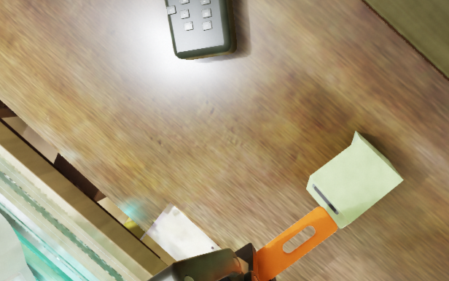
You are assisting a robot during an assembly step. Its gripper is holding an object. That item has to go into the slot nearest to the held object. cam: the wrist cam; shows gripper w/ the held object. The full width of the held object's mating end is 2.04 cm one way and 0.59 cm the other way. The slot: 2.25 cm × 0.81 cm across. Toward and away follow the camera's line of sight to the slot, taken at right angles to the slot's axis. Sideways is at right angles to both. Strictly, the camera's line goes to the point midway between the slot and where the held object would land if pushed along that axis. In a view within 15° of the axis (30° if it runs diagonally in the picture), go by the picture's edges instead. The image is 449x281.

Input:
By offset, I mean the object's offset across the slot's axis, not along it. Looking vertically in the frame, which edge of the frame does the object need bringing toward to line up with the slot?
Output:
The top edge

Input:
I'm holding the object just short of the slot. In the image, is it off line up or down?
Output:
down

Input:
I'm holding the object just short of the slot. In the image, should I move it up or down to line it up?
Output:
up

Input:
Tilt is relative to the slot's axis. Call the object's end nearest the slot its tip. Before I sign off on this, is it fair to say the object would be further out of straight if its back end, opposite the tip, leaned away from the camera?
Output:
Yes
